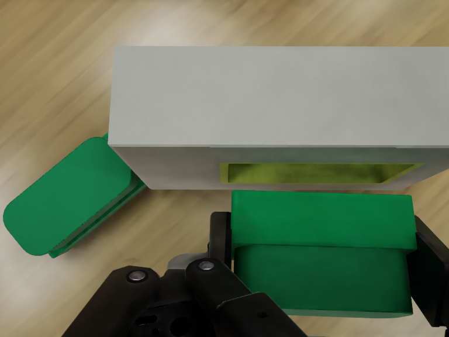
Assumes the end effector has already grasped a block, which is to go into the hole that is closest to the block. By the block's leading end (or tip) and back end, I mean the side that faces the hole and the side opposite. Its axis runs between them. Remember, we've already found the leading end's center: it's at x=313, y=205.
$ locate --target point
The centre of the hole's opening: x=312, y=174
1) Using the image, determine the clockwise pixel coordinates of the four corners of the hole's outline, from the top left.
x=228, y=163, x=415, y=164, x=381, y=183, x=227, y=182

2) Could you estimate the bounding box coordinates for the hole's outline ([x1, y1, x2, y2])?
[227, 163, 415, 183]

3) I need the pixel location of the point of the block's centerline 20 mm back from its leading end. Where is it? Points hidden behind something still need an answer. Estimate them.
x=316, y=258

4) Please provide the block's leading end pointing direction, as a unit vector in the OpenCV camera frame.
[0.03, -0.92, 0.38]

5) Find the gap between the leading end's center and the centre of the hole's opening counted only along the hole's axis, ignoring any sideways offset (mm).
13.2

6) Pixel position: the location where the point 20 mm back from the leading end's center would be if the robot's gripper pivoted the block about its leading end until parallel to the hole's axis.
x=316, y=259

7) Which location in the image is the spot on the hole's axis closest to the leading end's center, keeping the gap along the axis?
x=313, y=207

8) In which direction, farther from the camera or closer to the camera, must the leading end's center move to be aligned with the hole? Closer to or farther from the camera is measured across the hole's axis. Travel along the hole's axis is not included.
farther

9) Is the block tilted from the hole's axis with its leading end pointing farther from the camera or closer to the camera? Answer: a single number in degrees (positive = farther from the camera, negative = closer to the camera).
10

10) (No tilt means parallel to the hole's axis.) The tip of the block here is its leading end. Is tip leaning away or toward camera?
away

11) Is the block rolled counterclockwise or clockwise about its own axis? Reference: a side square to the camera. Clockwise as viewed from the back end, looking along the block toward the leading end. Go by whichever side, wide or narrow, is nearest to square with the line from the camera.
clockwise
